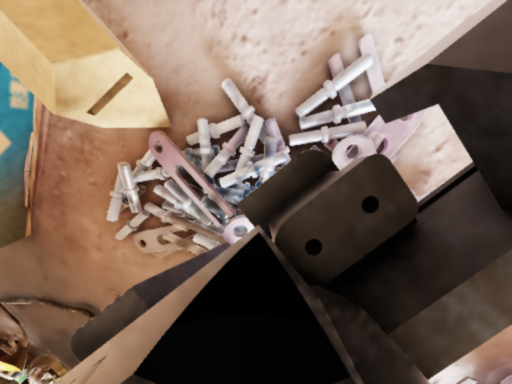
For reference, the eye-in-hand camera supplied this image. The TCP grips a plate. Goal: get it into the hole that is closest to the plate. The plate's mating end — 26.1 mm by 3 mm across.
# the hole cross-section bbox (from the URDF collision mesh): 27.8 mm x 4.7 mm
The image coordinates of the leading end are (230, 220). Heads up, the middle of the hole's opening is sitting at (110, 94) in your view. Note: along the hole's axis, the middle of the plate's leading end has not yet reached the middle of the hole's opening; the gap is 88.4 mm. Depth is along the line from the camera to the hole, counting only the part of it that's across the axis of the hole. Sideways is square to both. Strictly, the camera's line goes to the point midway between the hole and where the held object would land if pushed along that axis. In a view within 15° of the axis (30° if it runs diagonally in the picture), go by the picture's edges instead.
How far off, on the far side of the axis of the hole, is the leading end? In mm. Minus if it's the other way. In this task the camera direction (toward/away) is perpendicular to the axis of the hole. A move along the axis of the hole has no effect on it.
13
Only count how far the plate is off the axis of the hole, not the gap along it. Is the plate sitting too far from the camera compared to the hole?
Yes
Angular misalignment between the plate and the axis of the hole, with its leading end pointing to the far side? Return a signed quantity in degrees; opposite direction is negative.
-14
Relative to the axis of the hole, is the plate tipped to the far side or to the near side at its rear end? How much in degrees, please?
far side, 14 degrees
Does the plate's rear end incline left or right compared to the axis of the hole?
right
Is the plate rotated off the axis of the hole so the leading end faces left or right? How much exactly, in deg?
left, 3 degrees
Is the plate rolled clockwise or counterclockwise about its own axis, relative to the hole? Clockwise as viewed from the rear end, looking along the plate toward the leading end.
counterclockwise
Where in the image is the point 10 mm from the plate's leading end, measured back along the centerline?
(240, 230)
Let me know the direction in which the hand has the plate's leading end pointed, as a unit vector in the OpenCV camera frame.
[-0.61, -0.70, -0.38]
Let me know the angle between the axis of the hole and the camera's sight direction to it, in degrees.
52 degrees
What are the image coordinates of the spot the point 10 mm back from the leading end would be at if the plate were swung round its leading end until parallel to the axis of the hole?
(240, 231)
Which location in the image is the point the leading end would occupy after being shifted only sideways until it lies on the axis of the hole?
(231, 224)
